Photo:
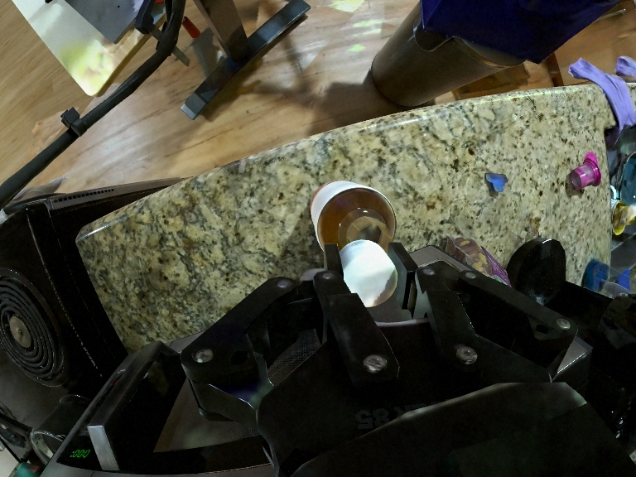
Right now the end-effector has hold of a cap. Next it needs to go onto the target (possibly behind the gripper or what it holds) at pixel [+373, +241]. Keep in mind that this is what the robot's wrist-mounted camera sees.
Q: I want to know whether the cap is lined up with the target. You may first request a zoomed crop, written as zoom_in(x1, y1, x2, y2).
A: zoom_in(300, 200, 420, 320)
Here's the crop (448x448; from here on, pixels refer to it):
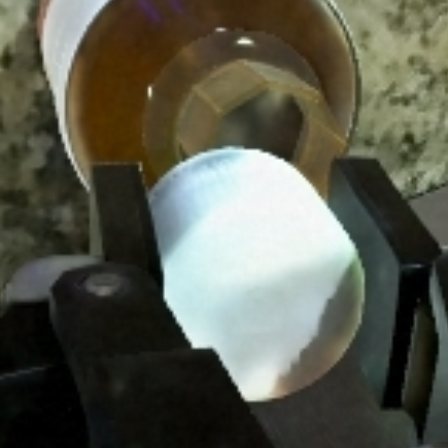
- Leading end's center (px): (229, 243)
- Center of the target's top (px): (274, 155)
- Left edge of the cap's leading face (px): (129, 244)
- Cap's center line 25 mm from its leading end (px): (259, 317)
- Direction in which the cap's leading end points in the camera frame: [-0.02, -0.31, 0.95]
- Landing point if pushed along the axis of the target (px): (212, 216)
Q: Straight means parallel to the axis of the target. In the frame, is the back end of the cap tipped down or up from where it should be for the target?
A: down
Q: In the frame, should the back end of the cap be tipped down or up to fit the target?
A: up
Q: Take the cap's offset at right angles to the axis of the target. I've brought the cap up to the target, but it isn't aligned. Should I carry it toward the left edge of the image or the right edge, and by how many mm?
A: The right edge, 10.1 mm
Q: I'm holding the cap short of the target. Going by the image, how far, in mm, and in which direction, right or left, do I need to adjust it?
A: 10.1 mm, right
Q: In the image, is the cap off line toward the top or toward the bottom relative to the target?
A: Toward the bottom
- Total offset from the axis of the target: 14.2 mm
